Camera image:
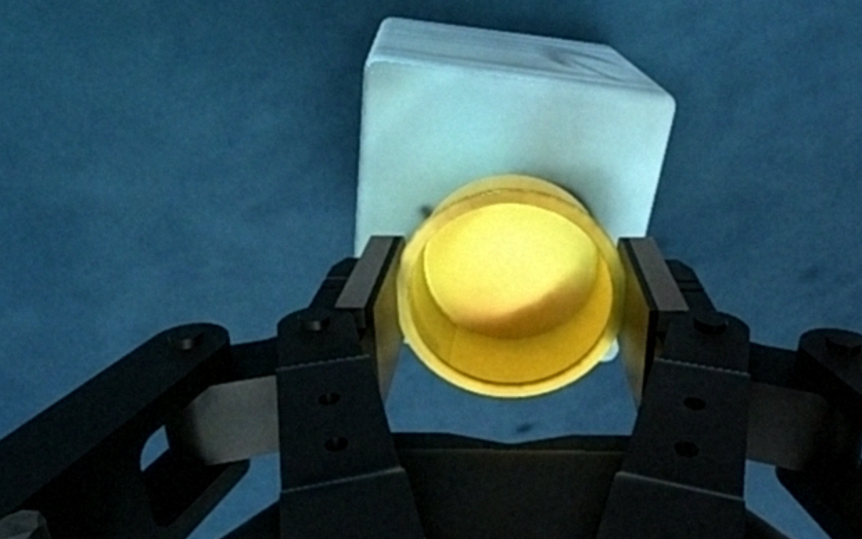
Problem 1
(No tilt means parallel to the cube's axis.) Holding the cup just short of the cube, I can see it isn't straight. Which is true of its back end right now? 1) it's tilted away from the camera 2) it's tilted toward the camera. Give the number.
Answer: 2
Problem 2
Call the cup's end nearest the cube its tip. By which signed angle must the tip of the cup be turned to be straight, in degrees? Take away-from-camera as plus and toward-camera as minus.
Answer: -2°
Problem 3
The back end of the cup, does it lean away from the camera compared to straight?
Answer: No
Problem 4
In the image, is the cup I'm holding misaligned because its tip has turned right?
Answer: Yes
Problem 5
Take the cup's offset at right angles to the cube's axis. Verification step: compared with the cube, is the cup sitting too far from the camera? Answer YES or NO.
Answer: YES
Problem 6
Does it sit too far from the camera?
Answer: Yes.
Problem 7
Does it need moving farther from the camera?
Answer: No.
